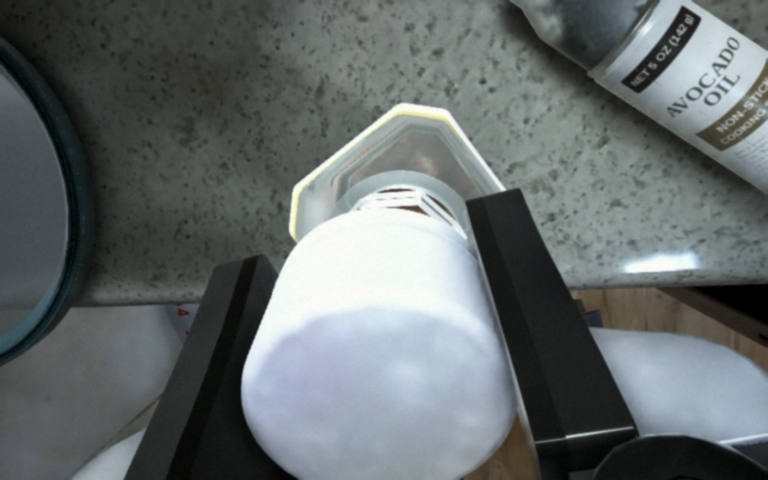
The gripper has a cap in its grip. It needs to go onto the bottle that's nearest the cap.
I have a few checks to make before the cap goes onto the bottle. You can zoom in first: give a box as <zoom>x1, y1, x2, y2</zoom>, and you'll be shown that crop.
<zoom>190, 70, 600, 480</zoom>
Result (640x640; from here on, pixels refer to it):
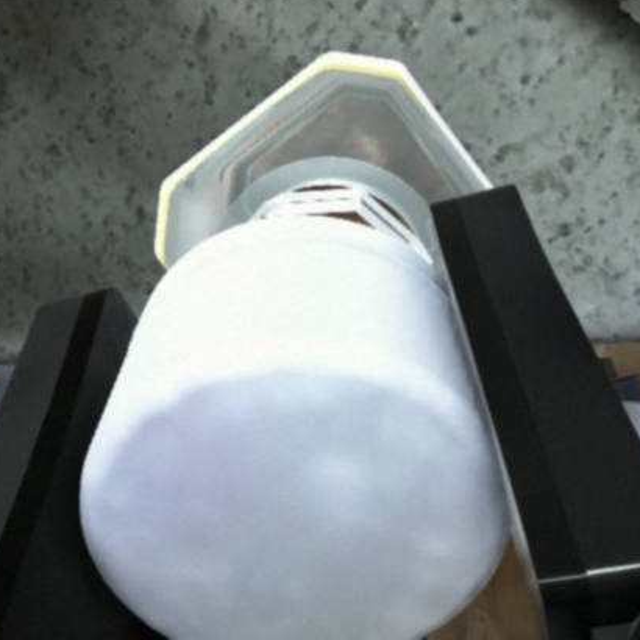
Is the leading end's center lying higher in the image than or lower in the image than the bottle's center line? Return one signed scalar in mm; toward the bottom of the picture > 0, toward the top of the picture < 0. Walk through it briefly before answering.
Leading end at (303, 364), bottle at (319, 314)
Gap along the axis ≈ 9.0 mm
Pushed straight on, it lands at (310, 339)
Its miss has a component of 25.4 px toward the bottom of the picture
Scale that way ≈ 8.98 px/mm
Offset = 25.4 / 8.98 = 2.8 mm
=> 2.8
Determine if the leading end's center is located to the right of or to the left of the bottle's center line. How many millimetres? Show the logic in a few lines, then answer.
Leading end at (303, 364), bottle at (319, 314)
Gap along the axis ≈ 9.0 mm
Pushed straight on, it lands at (310, 339)
Its miss has a component of 8.4 px left
Scale that way ≈ 9.22 px/mm
Offset = 8.4 / 9.22 = 0.9 mm
=> Left, 0.9 mm
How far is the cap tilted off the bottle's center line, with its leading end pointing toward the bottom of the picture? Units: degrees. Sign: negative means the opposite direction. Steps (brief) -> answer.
Leading end at (303, 364)
20 mm back along its center line: (295, 514)
If it were straight, that would be at (279, 451)
The difference has a component of 66.4 px toward the bottom of the picture
At about 13.4 px/mm, that's 66.4 / 13.4 = 5.0 mm
Its tail end leans asin(5.0 / 20) = 14° that way, so its leading end points toward the top of the picture
=> -14
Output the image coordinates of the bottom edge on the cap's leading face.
(304, 494)
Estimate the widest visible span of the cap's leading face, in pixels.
333 px
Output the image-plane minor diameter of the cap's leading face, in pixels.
280 px
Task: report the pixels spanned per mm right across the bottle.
9.3
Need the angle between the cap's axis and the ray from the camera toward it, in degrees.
32°
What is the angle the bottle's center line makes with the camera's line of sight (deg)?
14°
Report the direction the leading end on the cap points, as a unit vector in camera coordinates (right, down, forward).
[0.03, -0.40, 0.91]
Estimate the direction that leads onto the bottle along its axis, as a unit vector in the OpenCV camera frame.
[0.09, -0.16, 0.98]
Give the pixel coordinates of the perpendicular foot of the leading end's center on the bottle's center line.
(313, 336)
